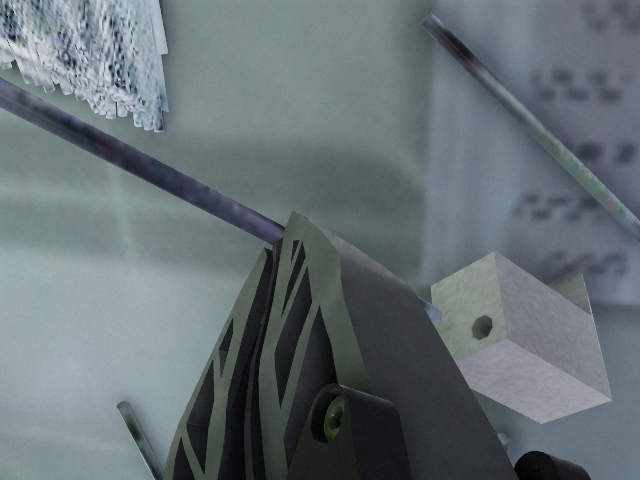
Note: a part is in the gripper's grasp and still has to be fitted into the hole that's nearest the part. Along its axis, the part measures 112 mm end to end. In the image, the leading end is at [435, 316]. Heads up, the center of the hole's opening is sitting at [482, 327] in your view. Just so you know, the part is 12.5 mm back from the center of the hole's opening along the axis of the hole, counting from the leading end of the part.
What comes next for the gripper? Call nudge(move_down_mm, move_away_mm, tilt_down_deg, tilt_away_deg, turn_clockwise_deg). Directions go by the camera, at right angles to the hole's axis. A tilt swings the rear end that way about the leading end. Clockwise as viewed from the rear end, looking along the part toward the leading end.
nudge(-3.2, -1.9, -2, -3, 0)
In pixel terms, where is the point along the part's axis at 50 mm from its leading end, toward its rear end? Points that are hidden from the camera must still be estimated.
[255, 224]
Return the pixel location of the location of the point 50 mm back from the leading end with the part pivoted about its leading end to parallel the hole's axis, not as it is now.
[264, 220]
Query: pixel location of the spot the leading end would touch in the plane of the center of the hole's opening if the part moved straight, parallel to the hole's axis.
[470, 336]
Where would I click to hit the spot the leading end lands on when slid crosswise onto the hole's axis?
[447, 307]
